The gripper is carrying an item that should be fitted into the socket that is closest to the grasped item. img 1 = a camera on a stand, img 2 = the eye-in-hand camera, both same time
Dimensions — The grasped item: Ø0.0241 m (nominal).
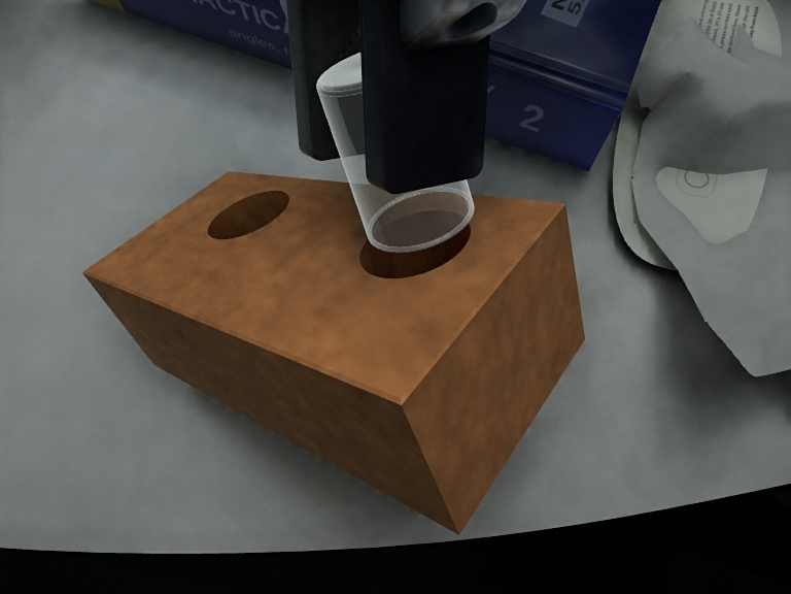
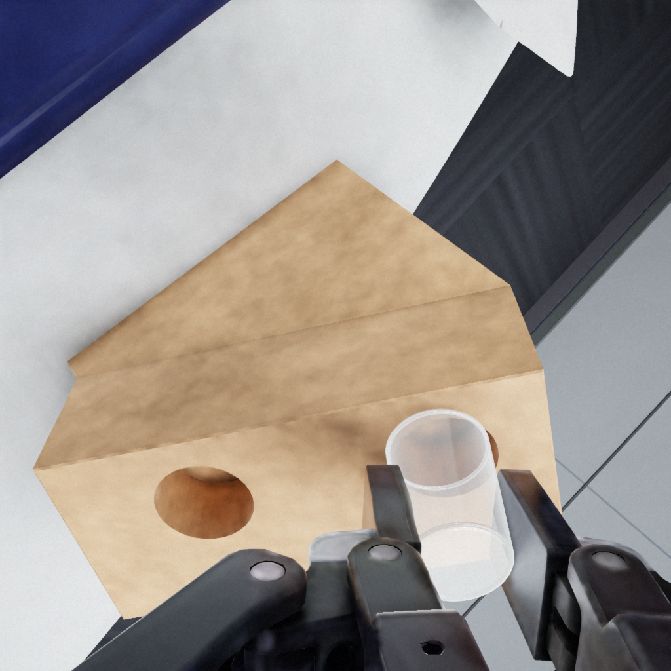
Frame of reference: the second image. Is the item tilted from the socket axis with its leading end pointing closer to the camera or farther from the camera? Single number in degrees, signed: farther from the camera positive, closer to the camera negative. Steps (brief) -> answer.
If it were straight, the item would be seen about 41° from end-on
It's seen about 41° from end-on
Its rear end leans 41 - 41 = 0°
=> 0
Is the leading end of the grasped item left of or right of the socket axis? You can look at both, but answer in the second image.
Left
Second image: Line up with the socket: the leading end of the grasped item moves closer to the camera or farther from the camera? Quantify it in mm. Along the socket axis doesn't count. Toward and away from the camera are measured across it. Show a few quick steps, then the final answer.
The second image: leading end at (437, 449), socket at (446, 459)
The first image: leading end at (419, 219), socket at (413, 242)
Let g be the gap along the axis, d the offset away from the second image's camera, and s the offset to the right in the second image
s ≈ -1.6 mm
In the second image it looks -2.4 mm out along the axis: 0.67 g + 0.74 d = -2.4
In the first image it looks 4.2 mm out along the axis: 0.86 g - 0.34 d - 0.39 s = 4.2
Solving: g = 2.1 mm, d = -5.2 mm
=> 5.2 mm farther
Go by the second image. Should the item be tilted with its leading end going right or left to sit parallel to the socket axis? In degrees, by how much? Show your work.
Leading end at (437, 449)
30 mm back along its center line: (455, 549)
If it were straight, that would be at (453, 549)
The difference has a component of 1.8 px right
At about 5.07 px/mm, that's 1.8 / 5.07 = 0.4 mm
Its rear end leans asin(0.4 / 30) = 1° that way, so its leading end points left
=> 1° right
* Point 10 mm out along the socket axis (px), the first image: (400, 202)
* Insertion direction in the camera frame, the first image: [0.30, 0.76, 0.58]
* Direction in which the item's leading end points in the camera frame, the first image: [0.29, 0.76, 0.59]
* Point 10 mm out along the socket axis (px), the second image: (451, 488)
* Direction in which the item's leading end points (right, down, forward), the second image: [-0.01, -0.53, 0.85]
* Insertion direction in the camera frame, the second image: [0.00, -0.53, 0.85]
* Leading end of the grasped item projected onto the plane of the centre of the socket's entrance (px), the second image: (436, 443)
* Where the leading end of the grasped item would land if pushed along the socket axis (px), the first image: (422, 227)
